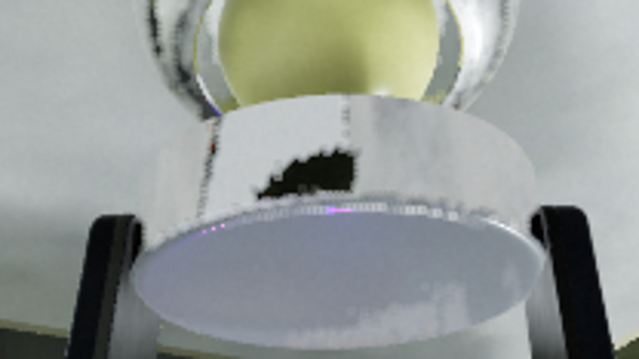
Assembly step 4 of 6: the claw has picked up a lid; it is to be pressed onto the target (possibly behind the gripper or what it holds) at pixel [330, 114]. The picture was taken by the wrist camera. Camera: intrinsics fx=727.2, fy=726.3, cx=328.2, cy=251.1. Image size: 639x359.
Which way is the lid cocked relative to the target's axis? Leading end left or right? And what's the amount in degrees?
0.0 deg
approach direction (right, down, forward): [-0.02, -0.84, 0.54]
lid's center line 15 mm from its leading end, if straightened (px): (339, 288)
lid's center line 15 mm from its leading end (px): (339, 295)
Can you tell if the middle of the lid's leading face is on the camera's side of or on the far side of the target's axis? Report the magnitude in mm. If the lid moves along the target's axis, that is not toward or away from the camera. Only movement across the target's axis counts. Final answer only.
0.0 mm
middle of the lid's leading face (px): (336, 209)
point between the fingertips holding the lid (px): (339, 212)
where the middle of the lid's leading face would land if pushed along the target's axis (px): (332, 114)
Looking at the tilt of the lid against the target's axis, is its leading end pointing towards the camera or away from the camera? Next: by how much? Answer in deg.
towards, 9.2 deg
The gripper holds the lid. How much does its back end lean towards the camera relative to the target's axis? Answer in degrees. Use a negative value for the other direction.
-9.2
